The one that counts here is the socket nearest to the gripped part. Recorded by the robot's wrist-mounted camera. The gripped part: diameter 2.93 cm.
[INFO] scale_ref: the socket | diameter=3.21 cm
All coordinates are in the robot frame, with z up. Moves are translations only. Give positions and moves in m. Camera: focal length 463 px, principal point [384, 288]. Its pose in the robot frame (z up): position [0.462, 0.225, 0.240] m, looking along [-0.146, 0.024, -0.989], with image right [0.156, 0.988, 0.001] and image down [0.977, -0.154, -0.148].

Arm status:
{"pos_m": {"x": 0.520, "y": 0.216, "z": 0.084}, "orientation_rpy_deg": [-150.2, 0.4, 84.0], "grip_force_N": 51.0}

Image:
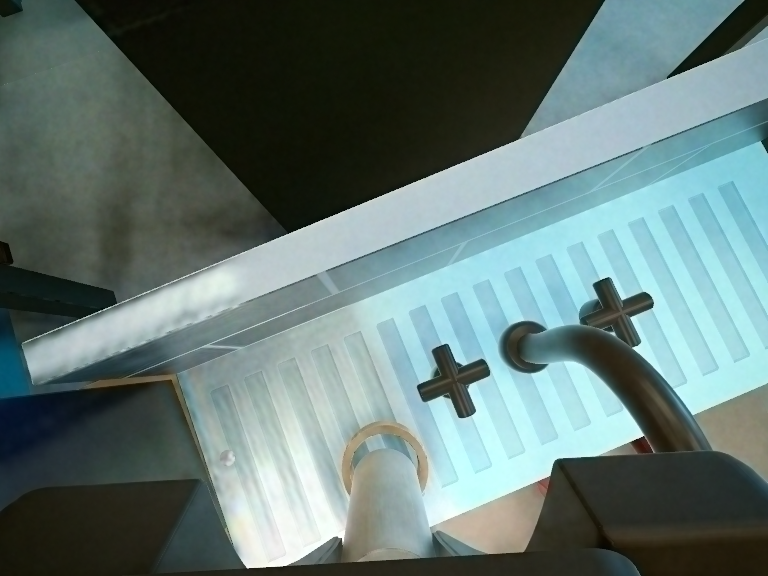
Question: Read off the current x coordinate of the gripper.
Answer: 0.520
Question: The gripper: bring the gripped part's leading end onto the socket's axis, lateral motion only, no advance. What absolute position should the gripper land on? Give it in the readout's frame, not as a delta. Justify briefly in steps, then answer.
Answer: Now at {"x": 0.520, "y": 0.216, "z": 0.084}
Move by {"x": -0.004, "y": 0.001, "z": 0.000}
x: 0.520 - 0.004 = 0.516
y: 0.216 + 0.001 = 0.217
z: 0.084 + 0.000 = 0.084
Answer: {"x": 0.516, "y": 0.217, "z": 0.084}
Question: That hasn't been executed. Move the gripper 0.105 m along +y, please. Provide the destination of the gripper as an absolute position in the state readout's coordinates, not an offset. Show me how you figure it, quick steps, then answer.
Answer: Now at {"x": 0.520, "y": 0.216, "z": 0.084}
Move by {"x": 0.000, "y": 0.105, "z": 0.000}
x: 0.520 + 0.000 = 0.520
y: 0.216 + 0.105 = 0.321
z: 0.084 + 0.000 = 0.084
Answer: {"x": 0.520, "y": 0.321, "z": 0.084}
